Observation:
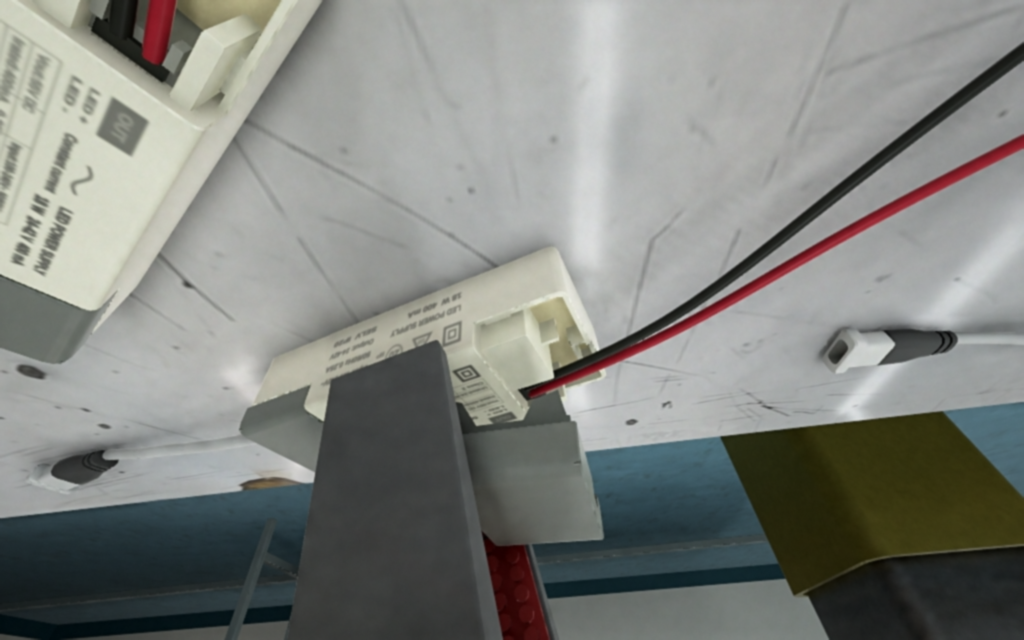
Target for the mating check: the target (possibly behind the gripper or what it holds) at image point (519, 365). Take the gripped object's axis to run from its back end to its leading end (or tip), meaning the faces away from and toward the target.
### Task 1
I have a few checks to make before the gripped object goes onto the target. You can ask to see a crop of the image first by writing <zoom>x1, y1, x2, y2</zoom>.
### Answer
<zoom>350, 220, 650, 520</zoom>
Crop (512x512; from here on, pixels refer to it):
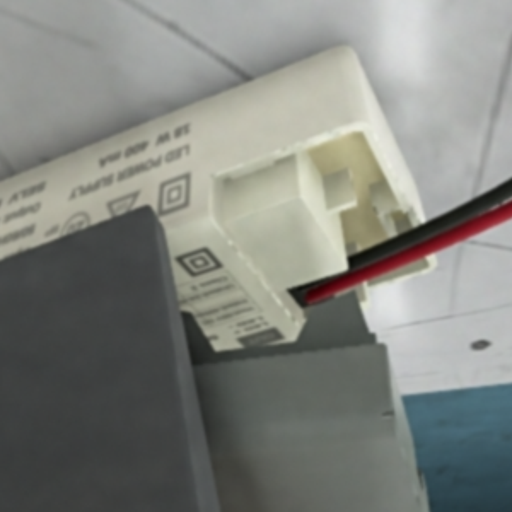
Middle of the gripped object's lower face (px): [297, 371]
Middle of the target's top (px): [288, 247]
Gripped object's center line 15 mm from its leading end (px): [299, 488]
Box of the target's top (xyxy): [220, 195, 350, 292]
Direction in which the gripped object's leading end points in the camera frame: [0.01, -0.71, 0.70]
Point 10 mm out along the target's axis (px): [293, 302]
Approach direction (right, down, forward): [-0.06, -0.71, 0.70]
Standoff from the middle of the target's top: 20 mm
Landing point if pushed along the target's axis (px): [287, 250]
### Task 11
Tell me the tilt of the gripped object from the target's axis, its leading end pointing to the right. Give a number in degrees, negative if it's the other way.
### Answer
+4
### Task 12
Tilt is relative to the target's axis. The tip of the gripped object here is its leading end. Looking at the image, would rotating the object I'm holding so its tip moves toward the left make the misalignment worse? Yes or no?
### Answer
No
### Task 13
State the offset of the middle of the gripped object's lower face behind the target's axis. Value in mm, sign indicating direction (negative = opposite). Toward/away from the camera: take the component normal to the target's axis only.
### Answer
+1
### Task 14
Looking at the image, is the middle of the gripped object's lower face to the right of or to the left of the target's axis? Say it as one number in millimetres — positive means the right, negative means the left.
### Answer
0
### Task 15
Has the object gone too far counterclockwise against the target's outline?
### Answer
No
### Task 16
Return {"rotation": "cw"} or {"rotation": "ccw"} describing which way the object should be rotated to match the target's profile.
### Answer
{"rotation": "ccw"}
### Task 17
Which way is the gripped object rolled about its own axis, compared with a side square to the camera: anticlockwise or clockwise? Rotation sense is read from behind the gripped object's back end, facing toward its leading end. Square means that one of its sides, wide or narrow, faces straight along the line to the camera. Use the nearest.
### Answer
Anticlockwise
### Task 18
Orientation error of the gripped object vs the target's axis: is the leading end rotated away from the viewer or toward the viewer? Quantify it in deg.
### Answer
0°
